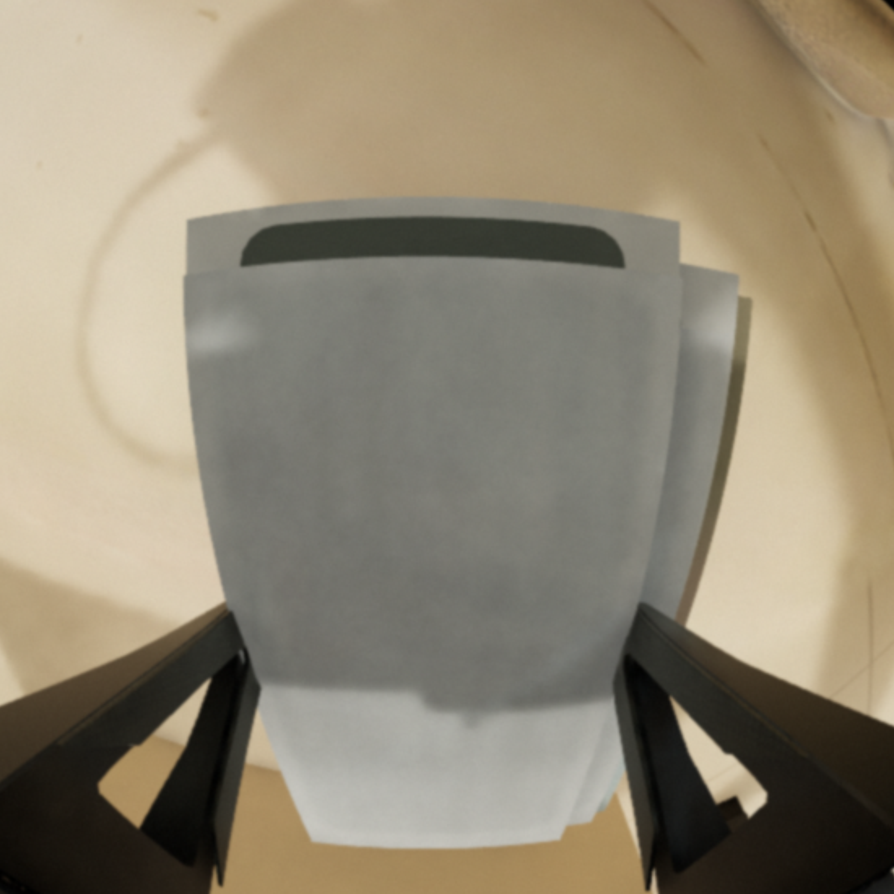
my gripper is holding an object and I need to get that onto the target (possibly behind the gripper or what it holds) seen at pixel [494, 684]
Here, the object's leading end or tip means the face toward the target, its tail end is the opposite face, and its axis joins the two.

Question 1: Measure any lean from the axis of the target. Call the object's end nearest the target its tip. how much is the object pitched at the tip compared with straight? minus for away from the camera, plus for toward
-2°

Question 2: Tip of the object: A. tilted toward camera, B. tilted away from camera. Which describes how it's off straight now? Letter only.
B

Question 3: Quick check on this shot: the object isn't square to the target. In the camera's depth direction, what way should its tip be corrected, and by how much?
Toward the camera, 2°

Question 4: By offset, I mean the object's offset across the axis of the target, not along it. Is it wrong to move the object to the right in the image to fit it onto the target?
No

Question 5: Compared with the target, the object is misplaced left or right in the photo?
Left

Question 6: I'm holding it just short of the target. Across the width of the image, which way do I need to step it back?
To the right.

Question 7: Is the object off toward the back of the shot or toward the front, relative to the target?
Toward the front

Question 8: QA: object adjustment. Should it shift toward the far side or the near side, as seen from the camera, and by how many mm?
Far side, 11.7 mm

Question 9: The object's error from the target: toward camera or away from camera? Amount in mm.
Toward camera, 11.7 mm.
